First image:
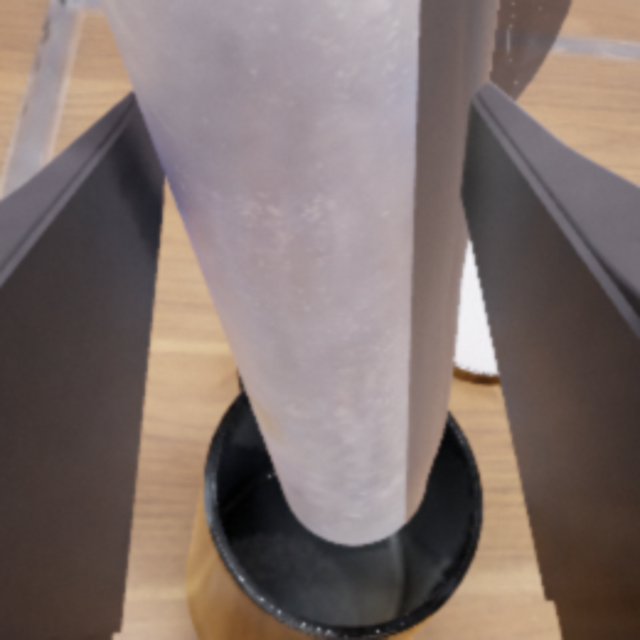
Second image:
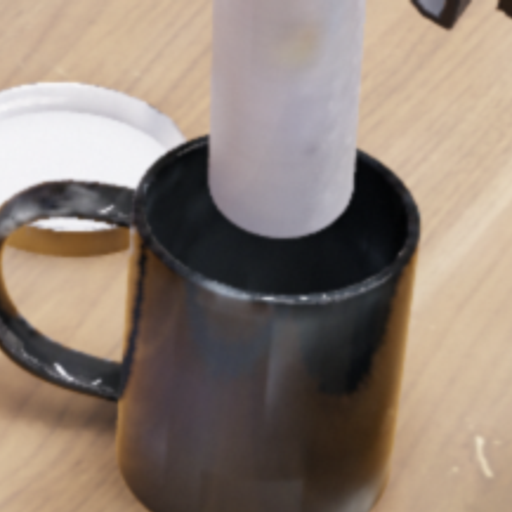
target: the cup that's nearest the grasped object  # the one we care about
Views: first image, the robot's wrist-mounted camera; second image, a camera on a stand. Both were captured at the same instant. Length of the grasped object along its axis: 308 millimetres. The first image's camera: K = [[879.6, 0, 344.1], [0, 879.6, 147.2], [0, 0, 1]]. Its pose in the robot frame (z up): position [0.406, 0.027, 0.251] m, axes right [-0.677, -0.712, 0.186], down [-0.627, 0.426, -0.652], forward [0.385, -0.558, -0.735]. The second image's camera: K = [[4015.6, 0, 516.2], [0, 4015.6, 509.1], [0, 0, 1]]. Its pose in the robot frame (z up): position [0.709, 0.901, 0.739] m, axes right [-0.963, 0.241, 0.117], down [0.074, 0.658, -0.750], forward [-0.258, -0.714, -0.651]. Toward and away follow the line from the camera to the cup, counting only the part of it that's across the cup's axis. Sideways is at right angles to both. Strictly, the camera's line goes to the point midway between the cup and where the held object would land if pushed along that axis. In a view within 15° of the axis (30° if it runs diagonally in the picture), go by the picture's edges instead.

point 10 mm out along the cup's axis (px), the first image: (353, 468)
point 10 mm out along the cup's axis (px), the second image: (280, 185)
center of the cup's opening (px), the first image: (347, 480)
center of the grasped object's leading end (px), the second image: (281, 183)
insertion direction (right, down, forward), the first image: [-0.19, 0.65, 0.74]
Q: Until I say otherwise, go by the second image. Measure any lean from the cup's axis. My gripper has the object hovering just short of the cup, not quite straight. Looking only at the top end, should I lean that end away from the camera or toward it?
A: Away from the camera.
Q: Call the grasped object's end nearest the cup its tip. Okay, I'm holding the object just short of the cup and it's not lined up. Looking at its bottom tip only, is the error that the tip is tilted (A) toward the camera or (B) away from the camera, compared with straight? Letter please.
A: B
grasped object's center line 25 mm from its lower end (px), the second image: (283, 131)
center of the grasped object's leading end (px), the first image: (354, 468)
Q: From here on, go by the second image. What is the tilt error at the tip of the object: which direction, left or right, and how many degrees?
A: Right, 2°
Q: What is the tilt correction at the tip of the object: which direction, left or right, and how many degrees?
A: Left, 2°
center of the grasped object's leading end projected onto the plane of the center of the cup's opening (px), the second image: (278, 210)
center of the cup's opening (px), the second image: (277, 210)
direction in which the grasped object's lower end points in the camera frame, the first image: [0.04, 0.59, 0.80]
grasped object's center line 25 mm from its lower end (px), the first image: (351, 442)
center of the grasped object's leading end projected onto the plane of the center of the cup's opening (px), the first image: (347, 481)
